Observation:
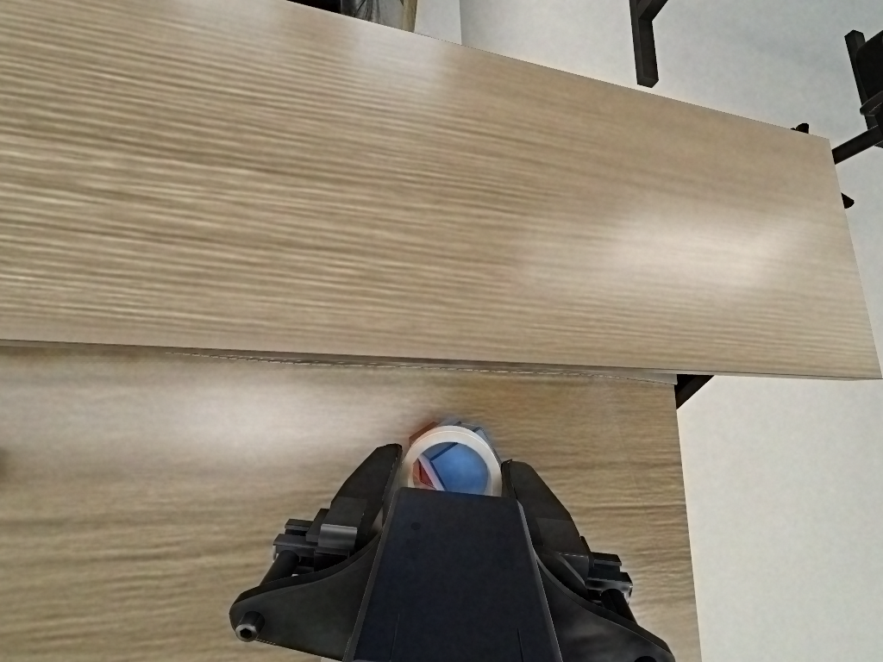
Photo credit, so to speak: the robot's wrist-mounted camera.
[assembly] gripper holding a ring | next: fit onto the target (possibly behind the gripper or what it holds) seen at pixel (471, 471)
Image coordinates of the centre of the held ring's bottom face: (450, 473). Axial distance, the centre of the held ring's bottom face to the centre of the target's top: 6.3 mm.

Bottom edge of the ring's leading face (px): (450, 524)

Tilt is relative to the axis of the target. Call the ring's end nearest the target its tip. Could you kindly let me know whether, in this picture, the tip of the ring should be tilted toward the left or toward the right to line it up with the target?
The tip should be tilted toward the left.
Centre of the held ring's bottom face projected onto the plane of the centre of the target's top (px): (446, 471)
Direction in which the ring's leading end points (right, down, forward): [0.03, 0.12, 0.99]
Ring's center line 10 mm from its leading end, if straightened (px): (456, 478)

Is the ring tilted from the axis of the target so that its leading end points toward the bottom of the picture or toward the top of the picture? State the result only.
Up
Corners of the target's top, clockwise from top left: (427, 460), (481, 424), (514, 481), (461, 521)
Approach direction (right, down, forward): [-0.22, 0.19, 0.96]
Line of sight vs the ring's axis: 15°
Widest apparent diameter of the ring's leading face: 99 px
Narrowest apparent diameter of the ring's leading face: 94 px

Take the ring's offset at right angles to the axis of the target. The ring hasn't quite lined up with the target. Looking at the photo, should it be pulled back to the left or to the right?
It should be pulled back to the right.

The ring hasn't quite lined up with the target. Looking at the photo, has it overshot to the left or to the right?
It has overshot to the left.
